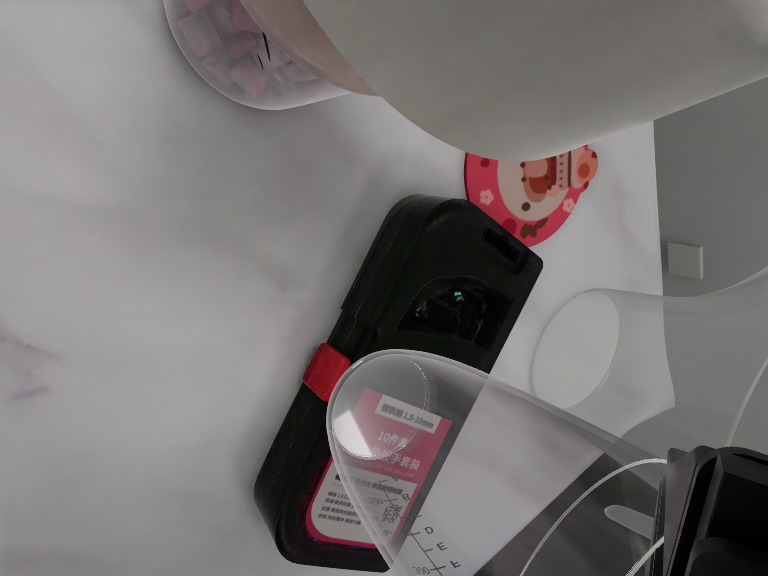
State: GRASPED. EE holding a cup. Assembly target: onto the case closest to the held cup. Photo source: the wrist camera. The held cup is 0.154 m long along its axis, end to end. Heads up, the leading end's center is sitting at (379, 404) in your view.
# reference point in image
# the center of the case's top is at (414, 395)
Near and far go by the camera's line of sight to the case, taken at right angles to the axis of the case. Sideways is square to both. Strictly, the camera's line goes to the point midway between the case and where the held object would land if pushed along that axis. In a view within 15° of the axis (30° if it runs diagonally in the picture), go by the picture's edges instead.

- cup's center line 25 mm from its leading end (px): (404, 426)
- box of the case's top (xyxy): [246, 179, 547, 574]
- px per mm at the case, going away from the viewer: 1.3
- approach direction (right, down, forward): [-0.51, -0.24, 0.83]
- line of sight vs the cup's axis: 38°
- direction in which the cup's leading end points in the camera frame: [-0.47, -0.20, 0.86]
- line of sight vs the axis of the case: 44°
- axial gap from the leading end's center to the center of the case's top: 5.2 mm
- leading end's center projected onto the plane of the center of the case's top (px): (375, 400)
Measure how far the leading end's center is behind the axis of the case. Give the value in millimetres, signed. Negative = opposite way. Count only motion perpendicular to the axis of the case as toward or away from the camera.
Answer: -21.1
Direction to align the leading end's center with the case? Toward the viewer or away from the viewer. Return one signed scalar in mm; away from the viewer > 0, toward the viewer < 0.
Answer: +21.1
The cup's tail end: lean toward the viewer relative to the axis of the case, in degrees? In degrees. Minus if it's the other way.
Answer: +4
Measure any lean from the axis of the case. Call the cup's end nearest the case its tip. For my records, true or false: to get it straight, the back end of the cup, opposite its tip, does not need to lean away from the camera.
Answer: False
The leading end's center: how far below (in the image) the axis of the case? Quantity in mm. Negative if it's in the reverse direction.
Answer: +15.9
